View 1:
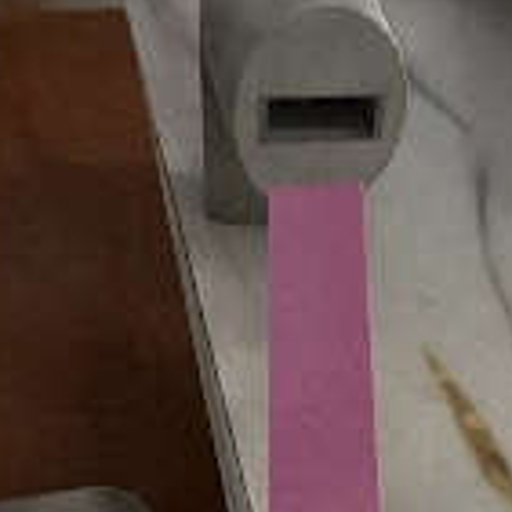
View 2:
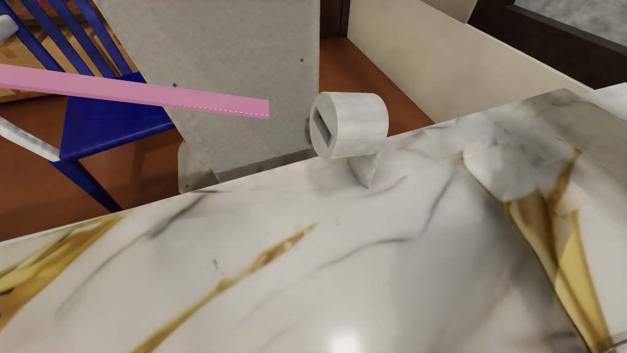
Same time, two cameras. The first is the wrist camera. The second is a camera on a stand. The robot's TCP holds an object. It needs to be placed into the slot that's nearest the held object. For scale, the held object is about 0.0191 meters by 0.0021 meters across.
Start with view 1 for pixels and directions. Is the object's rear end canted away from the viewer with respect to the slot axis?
no
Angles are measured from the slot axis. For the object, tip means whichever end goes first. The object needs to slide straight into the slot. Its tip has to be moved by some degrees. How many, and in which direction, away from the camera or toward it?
6 degrees, toward the camera.
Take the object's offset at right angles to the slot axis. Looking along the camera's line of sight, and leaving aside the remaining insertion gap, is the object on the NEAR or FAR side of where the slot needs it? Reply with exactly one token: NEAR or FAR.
NEAR
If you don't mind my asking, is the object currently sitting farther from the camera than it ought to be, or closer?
closer
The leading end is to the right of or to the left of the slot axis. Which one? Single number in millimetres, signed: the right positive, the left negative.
-6.2
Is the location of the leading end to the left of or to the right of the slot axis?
left
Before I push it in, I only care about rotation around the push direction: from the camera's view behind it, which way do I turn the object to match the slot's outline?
Clockwise
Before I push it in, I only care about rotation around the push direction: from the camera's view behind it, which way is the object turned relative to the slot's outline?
Counterclockwise
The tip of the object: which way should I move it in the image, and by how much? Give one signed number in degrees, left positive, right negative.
12°
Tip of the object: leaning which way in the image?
Right
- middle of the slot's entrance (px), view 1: (321, 119)
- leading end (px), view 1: (315, 188)
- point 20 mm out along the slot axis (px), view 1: (344, 178)
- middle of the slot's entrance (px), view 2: (321, 126)
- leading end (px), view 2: (269, 109)
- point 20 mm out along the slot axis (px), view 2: (291, 127)
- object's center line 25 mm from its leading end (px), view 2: (222, 103)
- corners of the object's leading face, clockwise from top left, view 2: (269, 100), (269, 115), (268, 119), (268, 103)
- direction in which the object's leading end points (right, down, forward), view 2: [0.97, 0.06, 0.24]
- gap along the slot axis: 31.7 mm
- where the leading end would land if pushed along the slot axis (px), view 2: (318, 109)
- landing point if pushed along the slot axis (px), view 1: (279, 89)
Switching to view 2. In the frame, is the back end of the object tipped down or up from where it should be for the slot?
up
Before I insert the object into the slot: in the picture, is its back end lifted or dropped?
Lifted
